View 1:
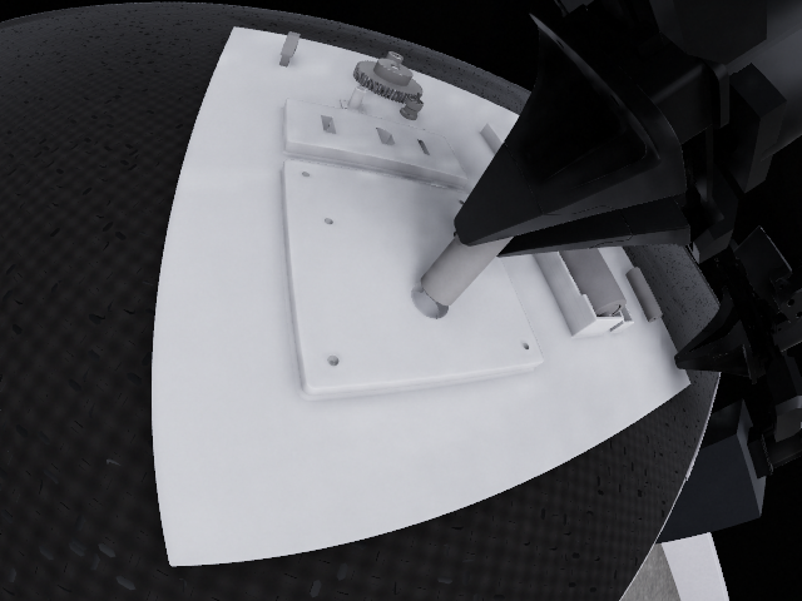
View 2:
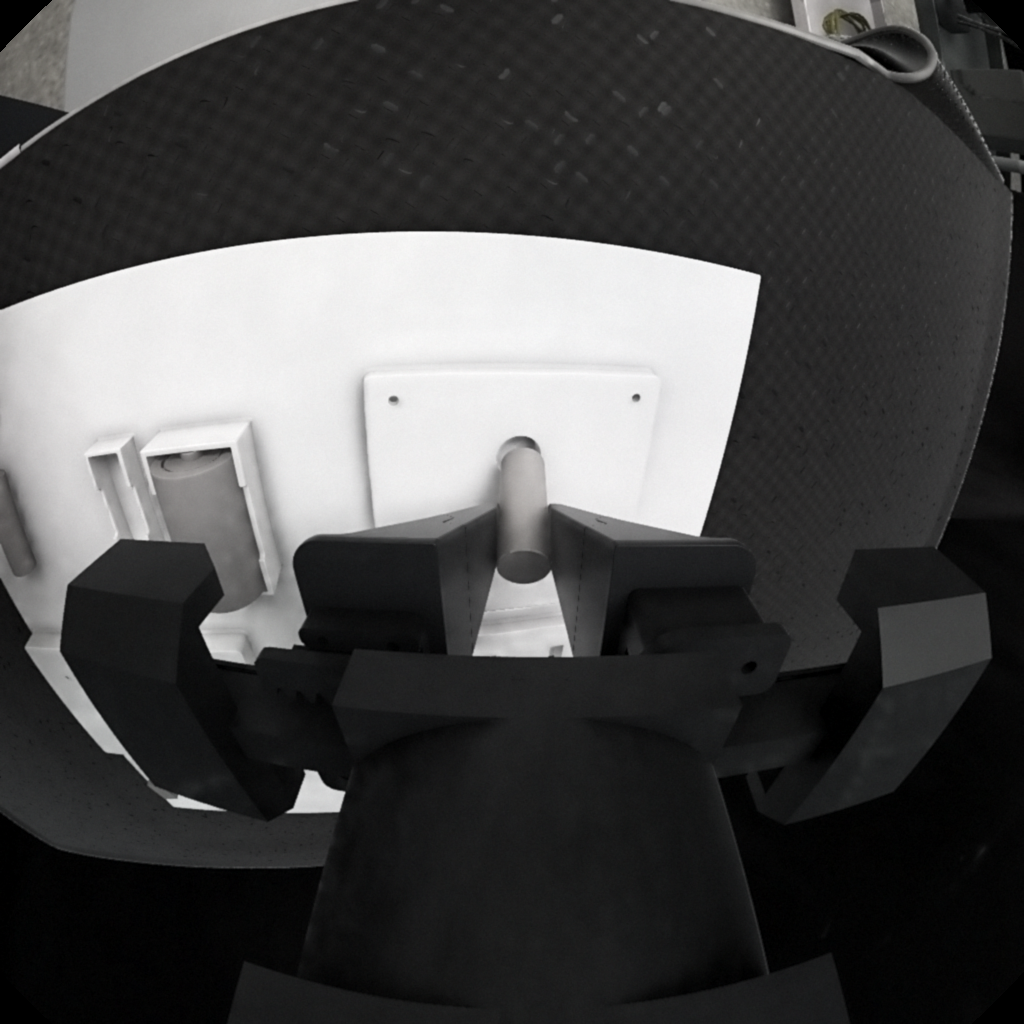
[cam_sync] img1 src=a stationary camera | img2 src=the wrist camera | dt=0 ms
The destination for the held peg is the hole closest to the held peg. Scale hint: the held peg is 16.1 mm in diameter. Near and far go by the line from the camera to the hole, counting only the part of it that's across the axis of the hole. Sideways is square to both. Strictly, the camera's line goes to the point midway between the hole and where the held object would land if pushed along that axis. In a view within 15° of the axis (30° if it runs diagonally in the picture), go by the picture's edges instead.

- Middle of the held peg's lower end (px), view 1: (436, 291)
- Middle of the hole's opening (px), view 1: (430, 299)
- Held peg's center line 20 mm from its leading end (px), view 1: (468, 254)
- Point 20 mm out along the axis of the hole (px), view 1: (457, 271)
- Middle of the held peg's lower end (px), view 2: (522, 464)
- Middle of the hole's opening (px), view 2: (518, 457)
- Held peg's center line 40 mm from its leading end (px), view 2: (523, 544)
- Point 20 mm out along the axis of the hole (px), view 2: (532, 482)
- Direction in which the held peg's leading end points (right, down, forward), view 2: [0.01, -0.68, 0.73]
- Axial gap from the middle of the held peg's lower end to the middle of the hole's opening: 5 mm
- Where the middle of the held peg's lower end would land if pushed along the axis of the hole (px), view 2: (519, 458)
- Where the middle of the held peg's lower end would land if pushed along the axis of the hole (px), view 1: (429, 298)
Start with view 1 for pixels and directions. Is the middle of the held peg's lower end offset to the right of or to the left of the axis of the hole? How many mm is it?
Left, 1 mm
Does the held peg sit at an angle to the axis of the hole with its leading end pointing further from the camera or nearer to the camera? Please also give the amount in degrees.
Nearer, 17 degrees
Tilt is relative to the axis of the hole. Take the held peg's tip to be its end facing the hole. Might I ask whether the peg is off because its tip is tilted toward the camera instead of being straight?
Yes
